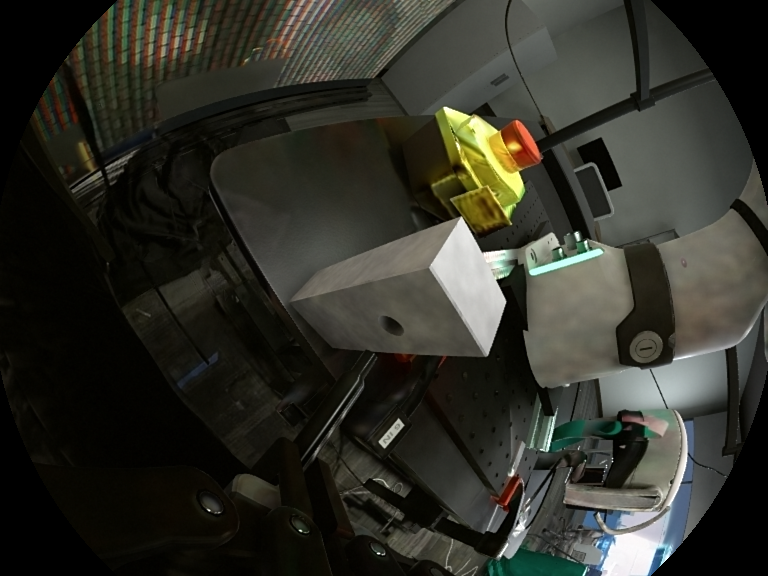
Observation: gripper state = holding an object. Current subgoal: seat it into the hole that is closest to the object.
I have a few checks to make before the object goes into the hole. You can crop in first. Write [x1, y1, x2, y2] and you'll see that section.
[280, 290, 420, 430]
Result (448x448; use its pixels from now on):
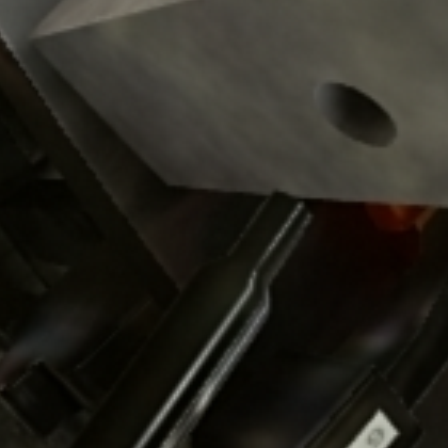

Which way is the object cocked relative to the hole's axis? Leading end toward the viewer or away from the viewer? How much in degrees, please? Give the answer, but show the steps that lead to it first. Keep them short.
If it were straight, the object would be seen about 69° from end-on
It's seen about 70° from end-on
Its back end leans 70 - 69 = 1° away from the viewer, so its leading end points toward the viewer
=> Toward, 1°

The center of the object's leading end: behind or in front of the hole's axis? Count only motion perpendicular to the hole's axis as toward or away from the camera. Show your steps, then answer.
Leading end at (291, 205), hole at (354, 115)
Gap along the axis ≈ 10.9 mm
Pushed straight in, it lands at (335, 139)
Its miss has a component of 31.0 px away from the viewer
Scale that way ≈ 3.62 px/mm
Offset = 31.0 / 3.62 = 8.6 mm
=> Behind

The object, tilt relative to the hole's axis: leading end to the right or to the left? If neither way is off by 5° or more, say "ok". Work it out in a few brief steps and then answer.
Leading end at (291, 205)
30 mm back along its center line: (152, 407)
If it were straight, that would be at (151, 406)
The difference has a component of 1.2 px to the right
At about 8.97 px/mm, that's 1.2 / 8.97 = 0.1 mm
Its back end leans asin(0.1 / 30) = 0° that way
=> ok

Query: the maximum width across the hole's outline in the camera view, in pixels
97 px

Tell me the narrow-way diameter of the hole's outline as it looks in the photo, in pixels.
45 px

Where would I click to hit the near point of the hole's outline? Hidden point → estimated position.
(367, 95)

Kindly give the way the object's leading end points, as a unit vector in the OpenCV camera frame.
[0.50, -0.67, 0.55]

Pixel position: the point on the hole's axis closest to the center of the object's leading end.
(307, 185)
